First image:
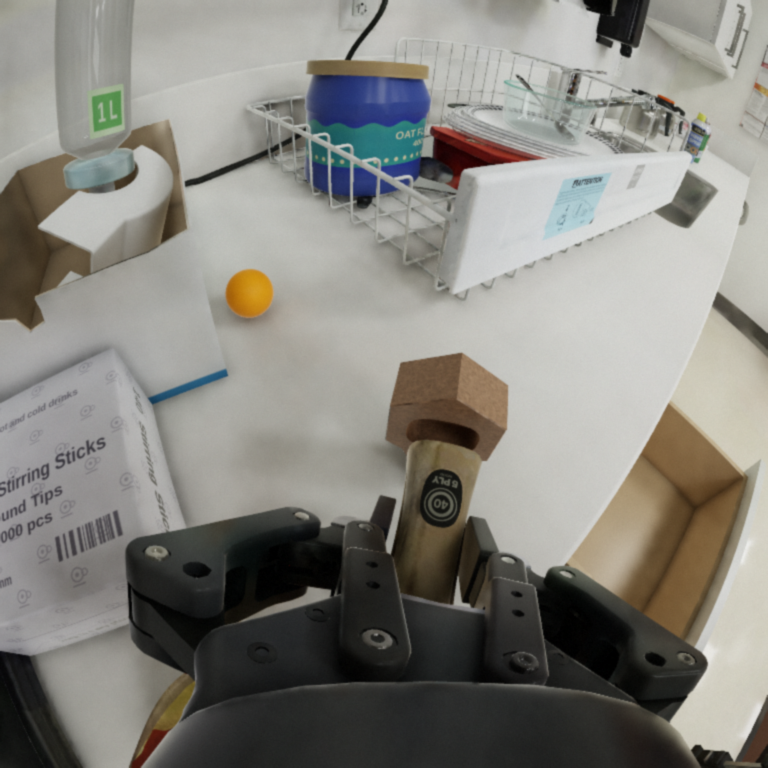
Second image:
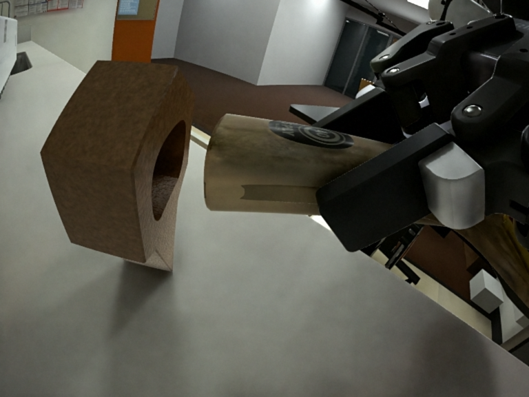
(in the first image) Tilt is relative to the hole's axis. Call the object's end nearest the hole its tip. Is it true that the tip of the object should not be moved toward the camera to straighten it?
No
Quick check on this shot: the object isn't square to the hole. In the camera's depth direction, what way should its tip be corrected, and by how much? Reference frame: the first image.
Toward the camera, 8°
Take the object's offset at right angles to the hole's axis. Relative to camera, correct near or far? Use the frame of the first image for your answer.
Far
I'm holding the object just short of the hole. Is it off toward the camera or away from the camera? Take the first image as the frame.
It's off toward the camera.
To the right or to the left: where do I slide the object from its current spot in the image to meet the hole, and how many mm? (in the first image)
To the left, 2.5 mm
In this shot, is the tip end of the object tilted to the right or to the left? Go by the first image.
It's tilted to the right.
